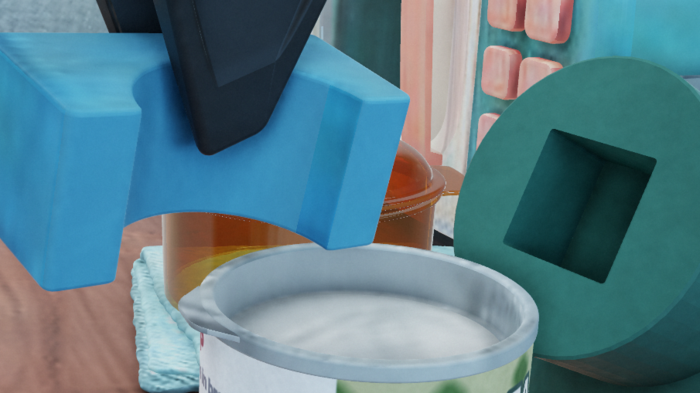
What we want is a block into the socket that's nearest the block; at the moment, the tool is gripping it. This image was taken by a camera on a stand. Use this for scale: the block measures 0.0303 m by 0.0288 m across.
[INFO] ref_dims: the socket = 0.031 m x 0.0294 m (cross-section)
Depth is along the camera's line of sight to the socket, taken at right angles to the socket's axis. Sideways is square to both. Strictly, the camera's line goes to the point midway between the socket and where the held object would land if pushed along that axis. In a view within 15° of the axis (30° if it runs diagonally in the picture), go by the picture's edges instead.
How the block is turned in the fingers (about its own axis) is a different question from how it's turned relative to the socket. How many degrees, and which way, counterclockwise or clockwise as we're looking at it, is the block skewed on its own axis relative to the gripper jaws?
12.5 degrees clockwise
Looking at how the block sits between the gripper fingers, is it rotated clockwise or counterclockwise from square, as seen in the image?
Clockwise
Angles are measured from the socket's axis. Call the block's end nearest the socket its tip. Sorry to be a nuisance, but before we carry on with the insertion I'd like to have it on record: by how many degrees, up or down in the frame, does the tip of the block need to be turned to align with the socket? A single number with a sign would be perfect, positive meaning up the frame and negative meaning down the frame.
-23.0°
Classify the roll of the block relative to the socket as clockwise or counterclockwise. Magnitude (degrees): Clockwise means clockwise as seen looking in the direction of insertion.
Clockwise, 11.8 degrees
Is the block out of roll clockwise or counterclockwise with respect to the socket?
Clockwise
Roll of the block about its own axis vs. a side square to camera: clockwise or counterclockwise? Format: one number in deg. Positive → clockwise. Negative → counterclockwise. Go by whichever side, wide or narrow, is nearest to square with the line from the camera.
27.2
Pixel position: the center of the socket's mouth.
(576, 203)
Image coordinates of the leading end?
(344, 137)
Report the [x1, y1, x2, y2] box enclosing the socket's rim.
[501, 127, 658, 284]
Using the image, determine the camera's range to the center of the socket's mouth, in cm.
26.4 cm
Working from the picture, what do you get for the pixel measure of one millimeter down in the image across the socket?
4.5
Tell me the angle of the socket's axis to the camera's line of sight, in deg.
38.0 degrees
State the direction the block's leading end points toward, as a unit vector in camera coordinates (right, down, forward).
[0.76, -0.10, 0.65]
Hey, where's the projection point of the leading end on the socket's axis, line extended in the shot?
(364, 88)
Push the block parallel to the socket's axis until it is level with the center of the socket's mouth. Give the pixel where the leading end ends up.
(560, 242)
